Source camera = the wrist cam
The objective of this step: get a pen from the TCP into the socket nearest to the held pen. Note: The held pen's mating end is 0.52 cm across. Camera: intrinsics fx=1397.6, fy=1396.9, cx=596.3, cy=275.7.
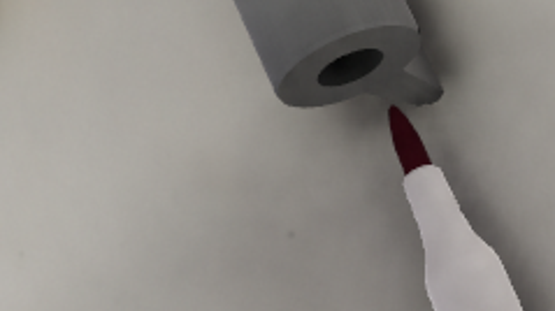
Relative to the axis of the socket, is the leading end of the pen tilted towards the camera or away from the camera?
Away
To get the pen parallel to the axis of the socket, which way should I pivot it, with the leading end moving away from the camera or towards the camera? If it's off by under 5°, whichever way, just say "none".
none
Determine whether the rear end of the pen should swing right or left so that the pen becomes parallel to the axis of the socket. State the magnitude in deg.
Right, 2°
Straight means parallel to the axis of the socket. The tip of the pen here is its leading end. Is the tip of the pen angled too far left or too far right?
Too far right
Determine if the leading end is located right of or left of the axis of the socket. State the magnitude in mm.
Right, 2 mm
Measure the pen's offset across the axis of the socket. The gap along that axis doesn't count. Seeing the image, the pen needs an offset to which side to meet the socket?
The left
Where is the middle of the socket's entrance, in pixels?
[350, 67]
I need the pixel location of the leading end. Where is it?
[391, 105]
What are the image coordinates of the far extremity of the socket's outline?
[356, 80]
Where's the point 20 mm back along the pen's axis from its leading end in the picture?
[456, 258]
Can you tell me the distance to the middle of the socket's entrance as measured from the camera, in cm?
16.5 cm
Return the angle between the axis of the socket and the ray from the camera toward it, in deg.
68°
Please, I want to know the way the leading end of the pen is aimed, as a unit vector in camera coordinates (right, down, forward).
[-0.40, -0.88, 0.25]
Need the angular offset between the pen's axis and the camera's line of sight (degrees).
66°
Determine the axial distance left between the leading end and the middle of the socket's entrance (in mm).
6 mm
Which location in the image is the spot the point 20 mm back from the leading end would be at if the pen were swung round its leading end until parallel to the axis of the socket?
[463, 259]
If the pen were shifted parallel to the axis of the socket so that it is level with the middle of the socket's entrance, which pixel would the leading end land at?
[370, 61]
